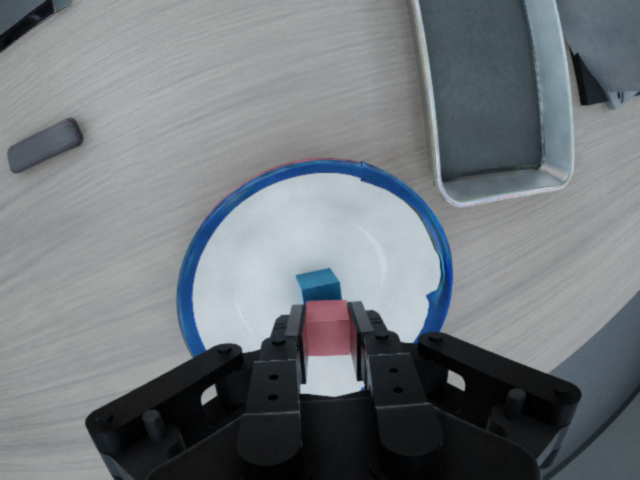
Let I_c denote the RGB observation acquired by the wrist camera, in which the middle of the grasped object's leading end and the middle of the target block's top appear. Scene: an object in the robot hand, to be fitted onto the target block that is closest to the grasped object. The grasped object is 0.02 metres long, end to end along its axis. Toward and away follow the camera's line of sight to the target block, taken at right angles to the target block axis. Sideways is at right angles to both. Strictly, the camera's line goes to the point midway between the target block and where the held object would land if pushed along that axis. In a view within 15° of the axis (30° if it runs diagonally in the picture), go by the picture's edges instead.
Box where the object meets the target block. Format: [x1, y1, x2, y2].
[280, 250, 380, 350]
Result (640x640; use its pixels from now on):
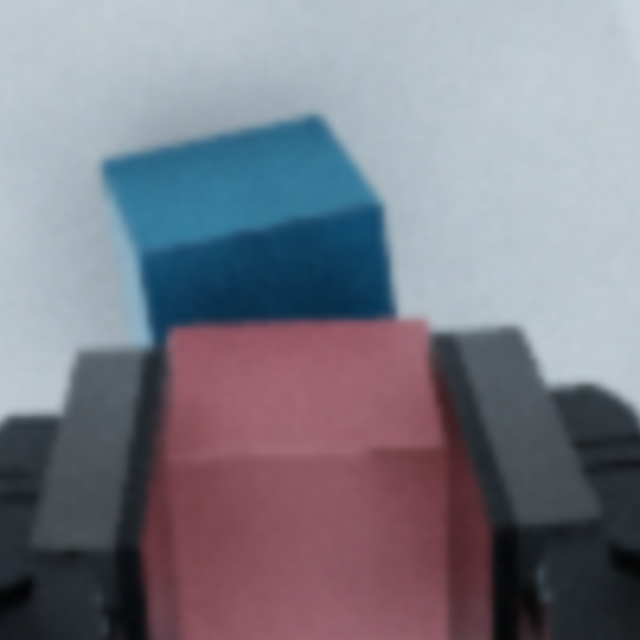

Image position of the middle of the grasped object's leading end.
(302, 429)

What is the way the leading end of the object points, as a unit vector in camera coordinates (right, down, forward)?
[-0.01, -0.29, 0.96]

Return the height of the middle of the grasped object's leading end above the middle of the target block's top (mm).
4.1

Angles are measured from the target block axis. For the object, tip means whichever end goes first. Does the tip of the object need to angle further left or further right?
Further left

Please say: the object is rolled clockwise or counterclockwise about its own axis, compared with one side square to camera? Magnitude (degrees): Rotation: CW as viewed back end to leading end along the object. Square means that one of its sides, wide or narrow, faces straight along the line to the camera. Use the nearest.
1° clockwise

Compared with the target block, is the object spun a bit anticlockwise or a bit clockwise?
clockwise

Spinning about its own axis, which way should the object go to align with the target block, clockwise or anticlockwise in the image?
It should go anticlockwise.

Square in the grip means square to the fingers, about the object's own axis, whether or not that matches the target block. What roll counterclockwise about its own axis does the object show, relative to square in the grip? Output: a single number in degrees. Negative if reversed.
-1

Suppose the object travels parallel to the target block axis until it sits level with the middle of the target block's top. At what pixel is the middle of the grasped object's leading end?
(290, 404)

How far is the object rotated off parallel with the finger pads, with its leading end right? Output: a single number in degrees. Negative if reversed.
1

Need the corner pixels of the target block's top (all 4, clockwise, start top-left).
(134, 254), (385, 199), (411, 417), (173, 473)

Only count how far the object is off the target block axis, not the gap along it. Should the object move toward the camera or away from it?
toward

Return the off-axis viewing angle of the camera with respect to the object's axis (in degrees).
30

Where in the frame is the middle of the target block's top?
(278, 339)

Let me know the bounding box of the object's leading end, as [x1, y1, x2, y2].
[169, 314, 429, 535]
